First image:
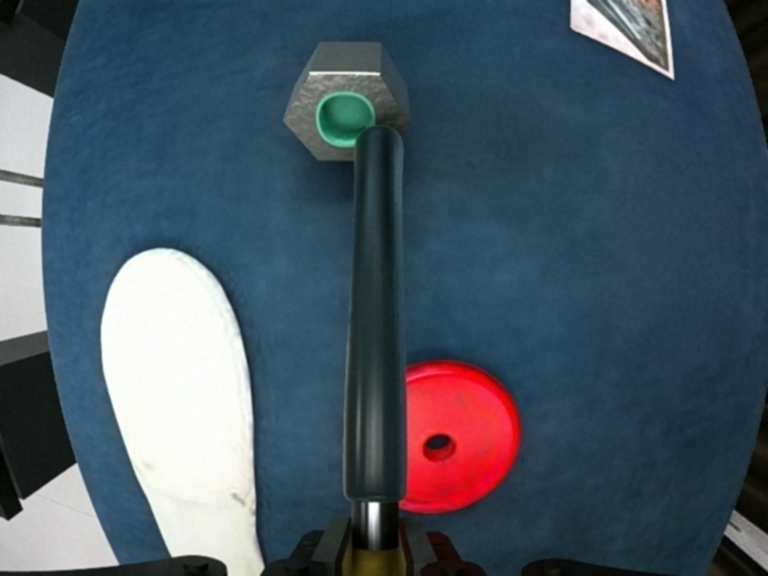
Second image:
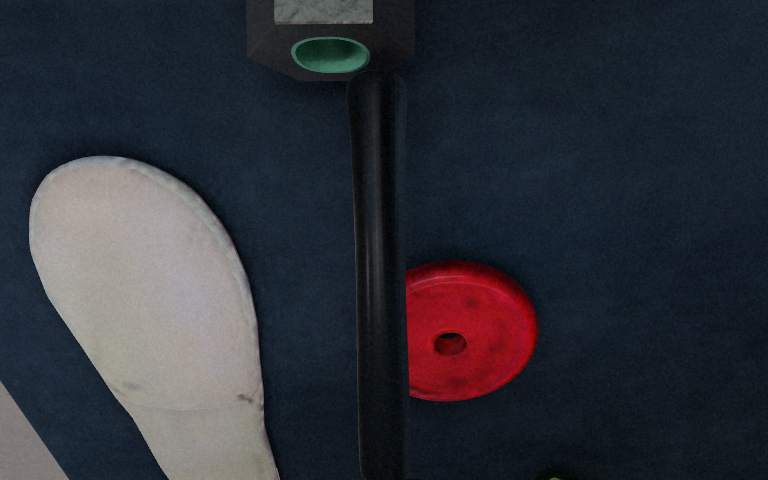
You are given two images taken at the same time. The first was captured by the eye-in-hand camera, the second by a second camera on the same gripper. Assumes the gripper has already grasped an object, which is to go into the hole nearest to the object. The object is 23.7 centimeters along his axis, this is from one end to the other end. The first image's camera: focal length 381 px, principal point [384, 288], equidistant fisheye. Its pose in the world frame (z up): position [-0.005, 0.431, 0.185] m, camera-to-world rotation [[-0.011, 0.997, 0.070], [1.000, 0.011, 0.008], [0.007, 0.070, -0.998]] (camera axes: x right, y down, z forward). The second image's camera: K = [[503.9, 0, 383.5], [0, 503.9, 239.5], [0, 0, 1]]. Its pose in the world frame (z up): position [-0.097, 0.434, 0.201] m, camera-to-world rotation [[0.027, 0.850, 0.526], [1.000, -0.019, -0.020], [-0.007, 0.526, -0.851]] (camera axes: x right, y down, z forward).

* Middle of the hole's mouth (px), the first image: [345, 120]
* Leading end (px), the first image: [378, 144]
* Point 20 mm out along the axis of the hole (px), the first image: [341, 151]
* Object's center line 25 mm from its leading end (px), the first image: [378, 187]
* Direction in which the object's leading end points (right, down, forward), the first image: [0.00, -0.89, 0.46]
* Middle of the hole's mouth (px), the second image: [331, 56]
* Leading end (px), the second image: [376, 79]
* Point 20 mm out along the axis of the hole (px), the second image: [332, 119]
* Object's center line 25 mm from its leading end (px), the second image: [377, 154]
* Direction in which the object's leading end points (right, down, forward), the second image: [-0.02, -1.00, 0.00]
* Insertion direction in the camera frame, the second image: [-0.02, -1.00, 0.03]
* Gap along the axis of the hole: 0.43 cm
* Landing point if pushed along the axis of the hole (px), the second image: [376, 66]
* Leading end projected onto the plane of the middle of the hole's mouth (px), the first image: [379, 137]
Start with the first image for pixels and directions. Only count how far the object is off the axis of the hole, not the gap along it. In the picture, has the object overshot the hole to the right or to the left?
It has overshot to the right.
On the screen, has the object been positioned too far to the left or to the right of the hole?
It has been positioned too far to the right.
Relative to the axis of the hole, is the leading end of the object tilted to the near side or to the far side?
Near side
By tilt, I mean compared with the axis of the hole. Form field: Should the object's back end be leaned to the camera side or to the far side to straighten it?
The back end should be leaned 2° to the camera side.
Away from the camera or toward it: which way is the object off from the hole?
away
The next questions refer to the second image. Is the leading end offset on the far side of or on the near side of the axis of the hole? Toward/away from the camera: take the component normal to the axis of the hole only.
Far side
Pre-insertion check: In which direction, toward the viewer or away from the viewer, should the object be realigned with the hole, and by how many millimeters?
Toward the viewer, 8.2 mm
